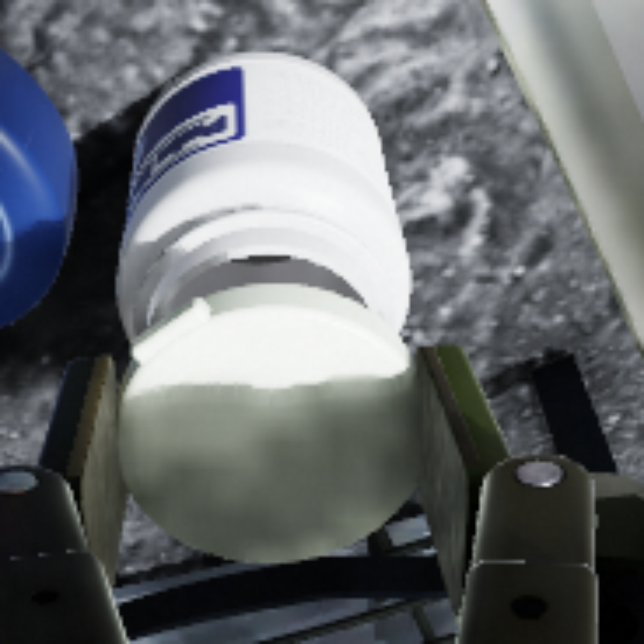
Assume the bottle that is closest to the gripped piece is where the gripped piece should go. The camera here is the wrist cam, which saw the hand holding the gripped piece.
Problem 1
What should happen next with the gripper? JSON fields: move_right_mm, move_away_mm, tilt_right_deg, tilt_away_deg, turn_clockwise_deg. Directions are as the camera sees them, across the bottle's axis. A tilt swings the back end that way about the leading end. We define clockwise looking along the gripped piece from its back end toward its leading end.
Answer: {"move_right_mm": -0.2, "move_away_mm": 1.6, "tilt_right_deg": 1, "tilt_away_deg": 4, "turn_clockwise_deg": 0}
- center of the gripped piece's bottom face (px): (271, 415)
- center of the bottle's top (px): (266, 348)
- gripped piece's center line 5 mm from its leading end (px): (272, 436)
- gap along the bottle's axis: 19.0 mm
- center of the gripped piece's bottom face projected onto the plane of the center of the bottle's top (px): (267, 339)
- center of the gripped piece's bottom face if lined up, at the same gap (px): (270, 424)
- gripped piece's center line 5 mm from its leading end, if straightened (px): (272, 438)
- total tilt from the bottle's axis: 4°
